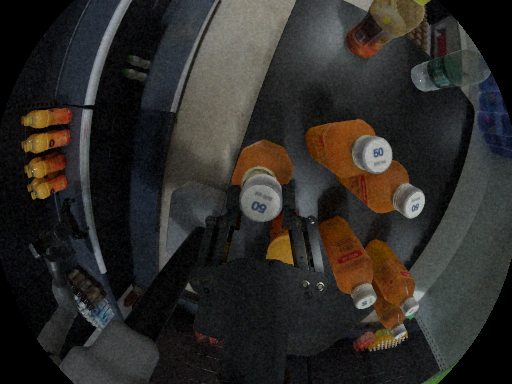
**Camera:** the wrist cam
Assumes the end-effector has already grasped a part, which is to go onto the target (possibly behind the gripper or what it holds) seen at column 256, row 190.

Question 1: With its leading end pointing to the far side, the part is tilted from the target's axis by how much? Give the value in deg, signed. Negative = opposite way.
-1
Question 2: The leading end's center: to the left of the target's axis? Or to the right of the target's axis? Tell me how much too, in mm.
5 mm right
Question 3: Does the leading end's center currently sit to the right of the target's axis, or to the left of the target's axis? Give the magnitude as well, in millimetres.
5 mm right
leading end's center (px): [262, 193]
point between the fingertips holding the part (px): [261, 187]
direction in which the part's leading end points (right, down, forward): [0.09, -0.34, 0.93]
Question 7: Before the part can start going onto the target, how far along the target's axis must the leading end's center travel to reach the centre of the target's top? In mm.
Can't tell exactly at this size: roughly 0 to 16 mm. A closer look would settle it.
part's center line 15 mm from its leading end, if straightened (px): [260, 199]
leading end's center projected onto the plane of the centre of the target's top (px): [262, 192]
